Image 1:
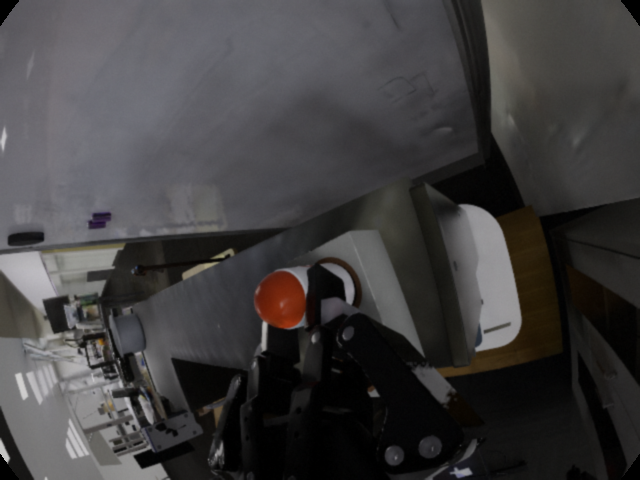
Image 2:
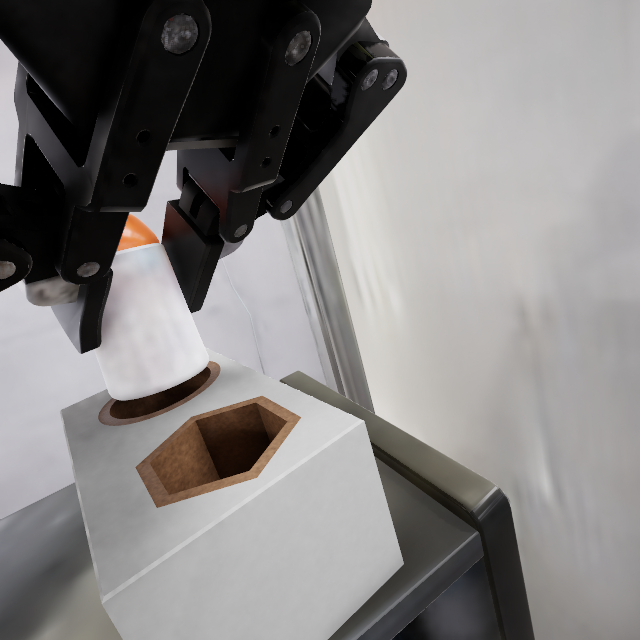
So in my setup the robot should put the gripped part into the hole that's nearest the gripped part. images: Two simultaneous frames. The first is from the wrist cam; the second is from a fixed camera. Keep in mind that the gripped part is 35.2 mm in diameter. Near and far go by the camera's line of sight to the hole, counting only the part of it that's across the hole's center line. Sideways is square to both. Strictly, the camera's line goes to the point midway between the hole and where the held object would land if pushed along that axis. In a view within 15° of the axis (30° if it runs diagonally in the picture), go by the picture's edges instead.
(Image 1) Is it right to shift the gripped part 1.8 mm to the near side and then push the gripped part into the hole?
Not yet. That move goes the wrong way. Swing the gripped part's tail end 5 degrees toward the bottom of the picture and 3 degrees to the far side, pivoting on its leading end. Shift the gripped part 1.8 mm to the far side. Then push it straight in.
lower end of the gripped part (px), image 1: [331, 290]
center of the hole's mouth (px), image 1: [332, 289]
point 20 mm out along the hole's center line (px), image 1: [314, 296]
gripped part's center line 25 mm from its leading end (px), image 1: [308, 294]
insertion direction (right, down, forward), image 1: [0.59, -0.05, 0.81]
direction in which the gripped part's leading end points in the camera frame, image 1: [0.57, 0.05, 0.82]
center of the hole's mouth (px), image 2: [161, 389]
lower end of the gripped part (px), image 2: [163, 379]
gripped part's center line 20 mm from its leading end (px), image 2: [143, 328]
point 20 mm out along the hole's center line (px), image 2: [139, 339]
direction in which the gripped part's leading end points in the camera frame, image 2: [0.27, 0.94, 0.21]
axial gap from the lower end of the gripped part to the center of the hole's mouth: 3.0 mm
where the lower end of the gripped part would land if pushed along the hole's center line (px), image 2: [166, 387]
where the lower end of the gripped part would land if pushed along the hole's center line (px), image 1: [334, 289]

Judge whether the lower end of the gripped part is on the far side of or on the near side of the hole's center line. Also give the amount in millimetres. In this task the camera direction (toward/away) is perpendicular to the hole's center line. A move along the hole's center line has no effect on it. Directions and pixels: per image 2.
far side, 0.3 mm
